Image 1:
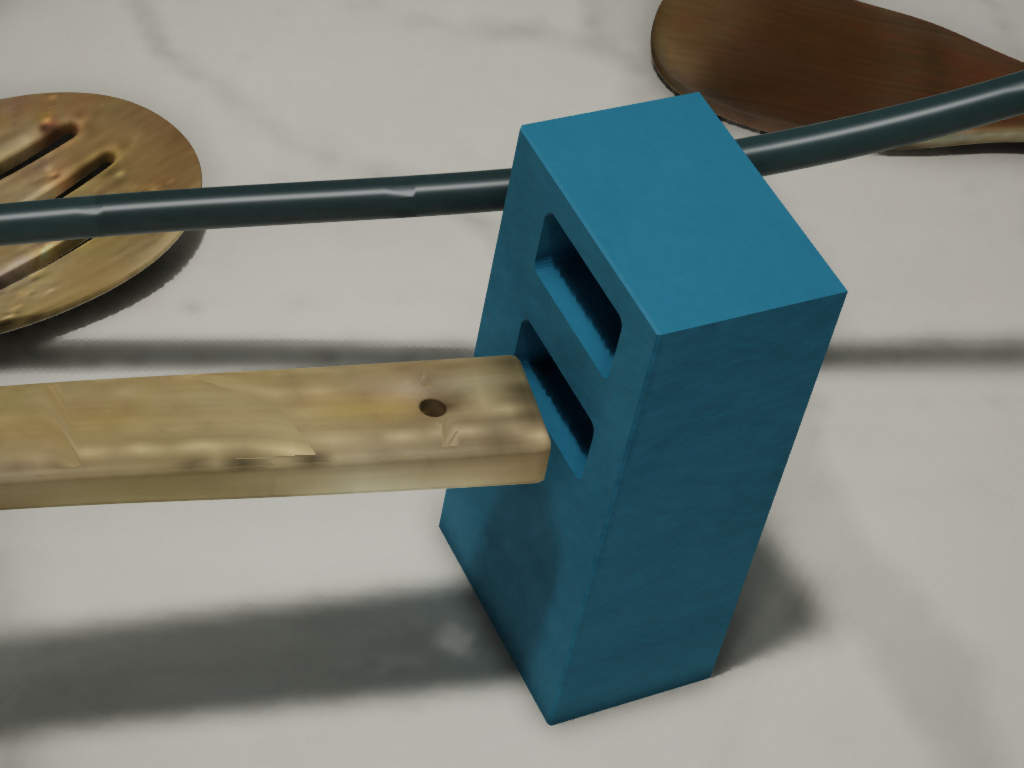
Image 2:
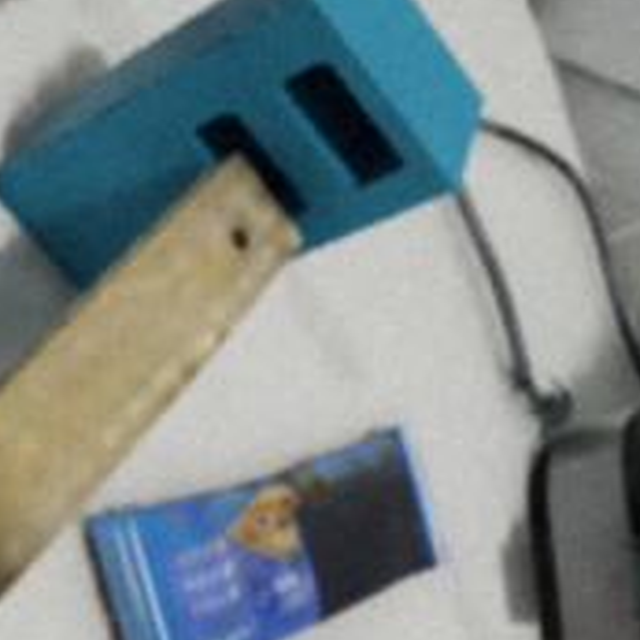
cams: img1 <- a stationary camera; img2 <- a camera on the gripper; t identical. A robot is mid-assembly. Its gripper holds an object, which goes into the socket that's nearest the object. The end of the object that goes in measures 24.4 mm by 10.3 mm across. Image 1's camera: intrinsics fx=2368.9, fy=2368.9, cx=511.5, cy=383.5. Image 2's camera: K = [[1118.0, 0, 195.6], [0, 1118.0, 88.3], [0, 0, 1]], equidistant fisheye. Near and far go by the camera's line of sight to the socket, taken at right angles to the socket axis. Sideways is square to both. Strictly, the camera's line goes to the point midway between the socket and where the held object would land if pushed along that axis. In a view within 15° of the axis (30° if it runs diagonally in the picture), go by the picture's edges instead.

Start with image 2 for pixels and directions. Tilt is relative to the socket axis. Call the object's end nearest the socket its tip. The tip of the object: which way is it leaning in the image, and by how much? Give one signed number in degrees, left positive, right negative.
-9°
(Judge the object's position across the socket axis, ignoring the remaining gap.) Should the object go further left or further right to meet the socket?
left
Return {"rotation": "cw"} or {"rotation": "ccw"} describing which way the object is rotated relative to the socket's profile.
{"rotation": "ccw"}
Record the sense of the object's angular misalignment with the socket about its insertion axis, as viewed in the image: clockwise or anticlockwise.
anticlockwise
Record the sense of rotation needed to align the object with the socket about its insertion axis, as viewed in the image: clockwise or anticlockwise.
clockwise
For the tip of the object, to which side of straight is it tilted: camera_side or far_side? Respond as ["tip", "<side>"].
["tip", "far_side"]
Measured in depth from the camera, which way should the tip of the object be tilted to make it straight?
Toward the camera
